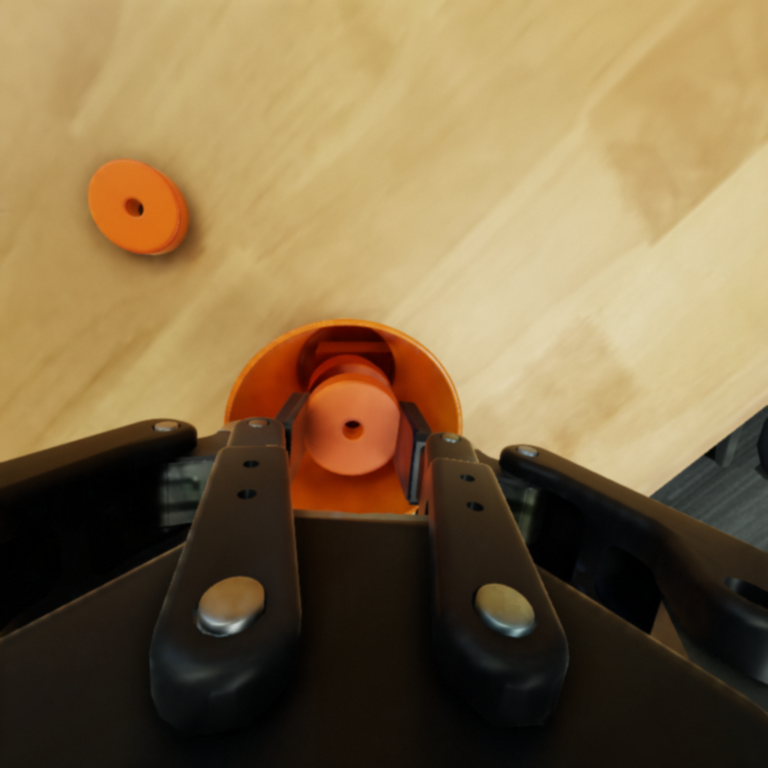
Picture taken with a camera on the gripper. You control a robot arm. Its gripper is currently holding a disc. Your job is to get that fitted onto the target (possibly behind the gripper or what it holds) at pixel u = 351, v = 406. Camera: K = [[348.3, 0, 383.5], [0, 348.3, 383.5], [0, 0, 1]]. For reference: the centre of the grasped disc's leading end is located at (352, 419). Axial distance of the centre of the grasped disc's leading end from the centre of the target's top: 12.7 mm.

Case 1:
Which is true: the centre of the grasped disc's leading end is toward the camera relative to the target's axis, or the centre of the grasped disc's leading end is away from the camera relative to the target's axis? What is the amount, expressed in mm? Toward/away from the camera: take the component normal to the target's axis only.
Away, 0.2 mm
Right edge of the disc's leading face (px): (400, 416)
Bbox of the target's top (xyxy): [306, 363, 395, 445]
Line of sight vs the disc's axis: 23°
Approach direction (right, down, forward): [-0.11, -0.32, 0.94]
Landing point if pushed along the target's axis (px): (351, 406)
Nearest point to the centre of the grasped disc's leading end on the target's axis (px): (351, 418)
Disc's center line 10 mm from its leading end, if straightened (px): (353, 430)
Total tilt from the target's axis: 2°
